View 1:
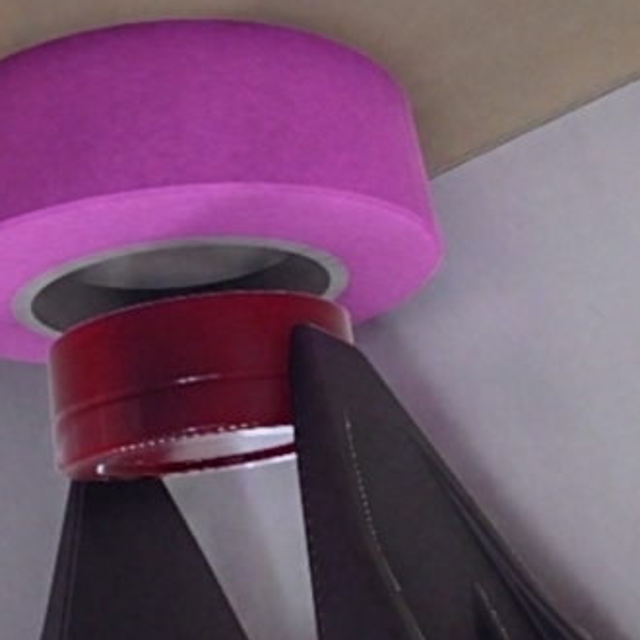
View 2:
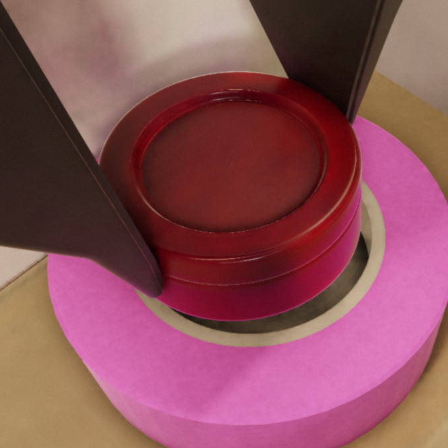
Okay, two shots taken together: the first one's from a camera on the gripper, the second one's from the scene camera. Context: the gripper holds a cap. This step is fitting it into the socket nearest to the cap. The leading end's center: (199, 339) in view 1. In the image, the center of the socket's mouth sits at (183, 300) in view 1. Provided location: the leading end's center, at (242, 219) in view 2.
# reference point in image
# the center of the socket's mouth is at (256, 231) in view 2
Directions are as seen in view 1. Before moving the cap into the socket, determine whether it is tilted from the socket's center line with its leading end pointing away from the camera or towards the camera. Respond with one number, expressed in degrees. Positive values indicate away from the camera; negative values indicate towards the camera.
-1
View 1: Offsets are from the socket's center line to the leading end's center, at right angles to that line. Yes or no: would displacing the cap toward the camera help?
No
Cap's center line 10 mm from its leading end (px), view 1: (208, 407)
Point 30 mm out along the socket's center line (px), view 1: (202, 505)
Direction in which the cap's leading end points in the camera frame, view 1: [-0.13, -0.90, 0.41]
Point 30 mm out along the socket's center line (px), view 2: (241, 118)
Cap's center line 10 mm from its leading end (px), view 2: (235, 183)
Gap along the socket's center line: 7.0 mm
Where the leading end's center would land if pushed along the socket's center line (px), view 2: (245, 241)
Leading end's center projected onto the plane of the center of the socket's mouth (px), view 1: (195, 294)
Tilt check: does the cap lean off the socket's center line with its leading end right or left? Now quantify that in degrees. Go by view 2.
1 degree right
